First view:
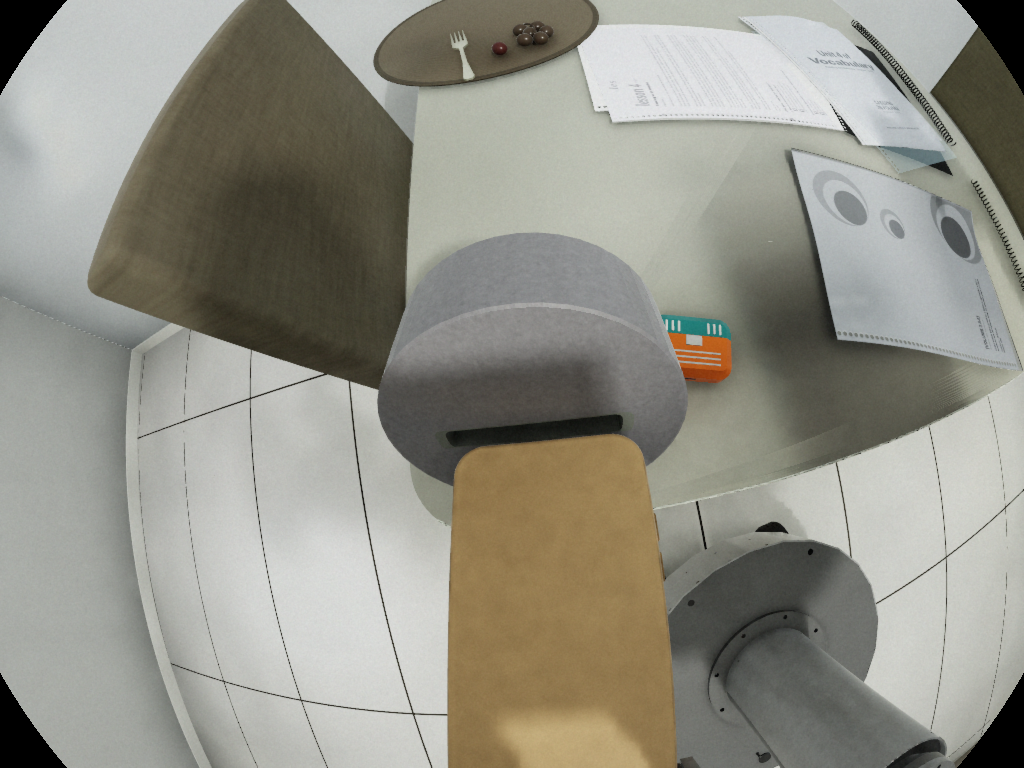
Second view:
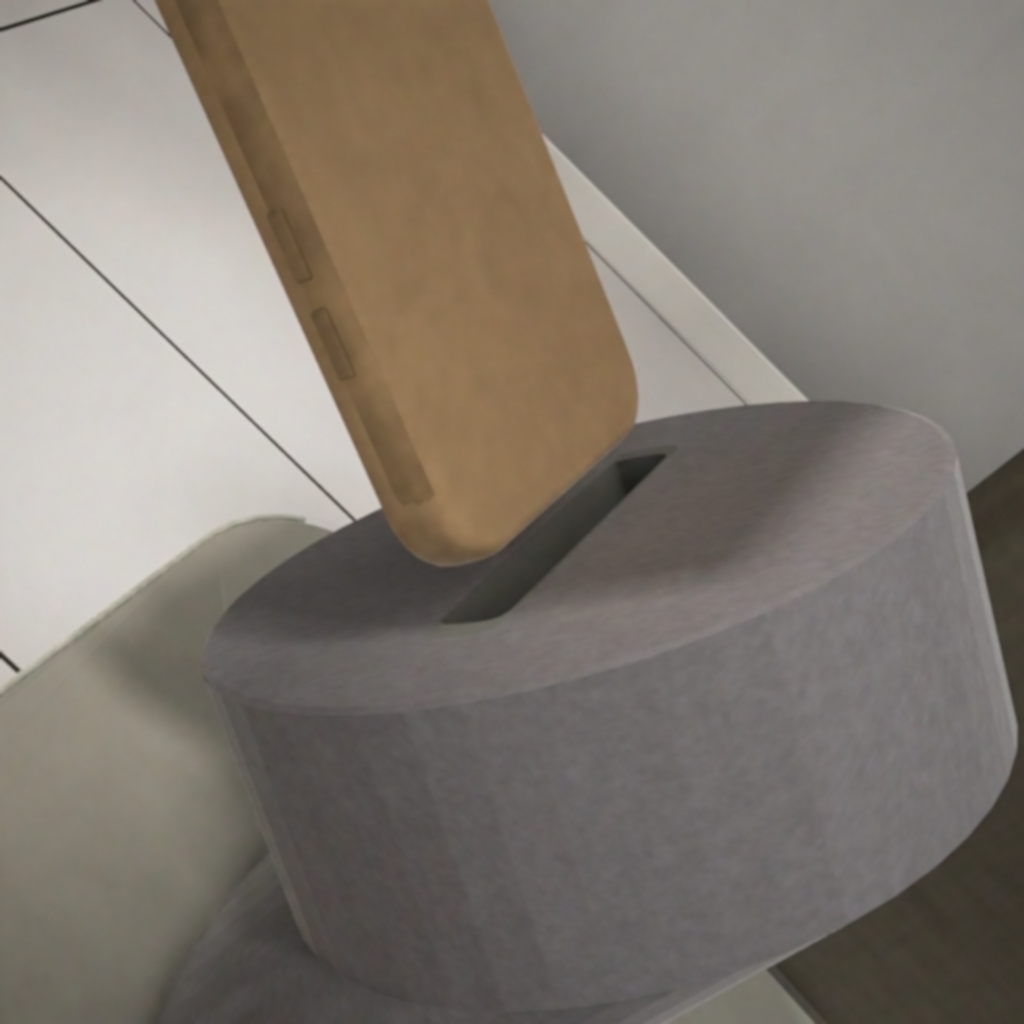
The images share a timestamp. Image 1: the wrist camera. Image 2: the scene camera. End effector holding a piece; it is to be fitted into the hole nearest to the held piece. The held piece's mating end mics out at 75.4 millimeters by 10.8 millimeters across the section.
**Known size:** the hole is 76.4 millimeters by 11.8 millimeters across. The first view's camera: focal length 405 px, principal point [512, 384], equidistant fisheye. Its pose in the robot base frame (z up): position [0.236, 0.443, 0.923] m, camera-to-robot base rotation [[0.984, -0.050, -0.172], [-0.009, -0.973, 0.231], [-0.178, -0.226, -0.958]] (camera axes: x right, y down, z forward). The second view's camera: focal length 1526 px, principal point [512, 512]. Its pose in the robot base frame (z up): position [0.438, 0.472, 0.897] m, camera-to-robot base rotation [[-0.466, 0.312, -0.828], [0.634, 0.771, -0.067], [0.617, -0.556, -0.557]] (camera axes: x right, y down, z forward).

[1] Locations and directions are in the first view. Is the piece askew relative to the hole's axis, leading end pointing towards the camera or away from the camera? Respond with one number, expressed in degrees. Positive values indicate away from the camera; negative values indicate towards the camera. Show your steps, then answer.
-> Leading end at [547, 443]
50 mm back along its center line: [554, 566]
If it were straight, that would be at [550, 562]
The difference has a component of 4.5 px away from the camera
At about 0.81 px/mm, that's 4.5 / 0.81 = 5.6 mm
Its rear end leans asin(5.6 / 50) = 6° that way, so its leading end points towards the camera
Answer: -6

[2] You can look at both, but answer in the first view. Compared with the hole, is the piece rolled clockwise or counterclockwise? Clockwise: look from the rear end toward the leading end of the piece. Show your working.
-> Across its leading end, its midline runs from [473, 450] to [621, 435]
Matched to the hole, that would run from [474, 451] to [621, 434]
So it's rolled about 2° clockwise
Answer: clockwise

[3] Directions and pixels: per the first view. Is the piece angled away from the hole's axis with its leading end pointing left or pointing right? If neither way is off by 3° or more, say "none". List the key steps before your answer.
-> Leading end at [547, 443]
50 mm back along its center line: [554, 566]
If it were straight, that would be at [550, 562]
The difference has a component of 3.7 px right
At about 2.86 px/mm, that's 3.7 / 2.86 = 1.3 mm
Its rear end leans asin(1.3 / 50) = 1° that way, so its leading end points left
Answer: none

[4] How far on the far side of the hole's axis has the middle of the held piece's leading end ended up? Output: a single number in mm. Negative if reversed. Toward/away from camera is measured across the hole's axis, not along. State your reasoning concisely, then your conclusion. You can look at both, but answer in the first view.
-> The first view: leading end at [547, 443], hole at [533, 431]
The second view: leading end at [550, 496], hole at [566, 529]
Let g be the gap along the axis, d the offset away from the first view's camera, and s the offset to the right in the first view
s ≈ 5.6 mm
In the first view it looks 5.0 mm out along the axis: 0.81 g + 0.58 d - 0.01 s = 5.0
In the second view it looks -1.1 mm across the axis (right is positive): -0.81 d - 0.59 s = -1.1
Solving: g = 8.2 mm, d = -2.7 mm
Answer: -2.7

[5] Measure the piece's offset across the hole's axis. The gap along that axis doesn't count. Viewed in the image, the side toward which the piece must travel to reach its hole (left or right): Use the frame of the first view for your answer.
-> Left

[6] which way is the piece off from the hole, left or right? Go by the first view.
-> right
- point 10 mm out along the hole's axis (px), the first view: [533, 451]
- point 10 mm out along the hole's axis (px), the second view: [550, 476]
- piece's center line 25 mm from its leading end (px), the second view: [492, 360]
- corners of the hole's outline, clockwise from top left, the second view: [435, 626], [616, 460], [671, 451], [500, 619]
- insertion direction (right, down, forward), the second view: [0.28, 0.92, 0.26]
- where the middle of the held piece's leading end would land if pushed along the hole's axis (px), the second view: [563, 541]
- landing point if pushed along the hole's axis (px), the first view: [546, 427]

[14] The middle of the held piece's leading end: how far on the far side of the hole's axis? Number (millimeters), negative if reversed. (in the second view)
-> -6.1

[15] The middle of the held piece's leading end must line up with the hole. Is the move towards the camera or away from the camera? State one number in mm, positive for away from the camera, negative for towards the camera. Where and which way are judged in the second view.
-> +6.1

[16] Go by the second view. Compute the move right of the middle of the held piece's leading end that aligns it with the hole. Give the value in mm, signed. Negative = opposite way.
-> +1.1
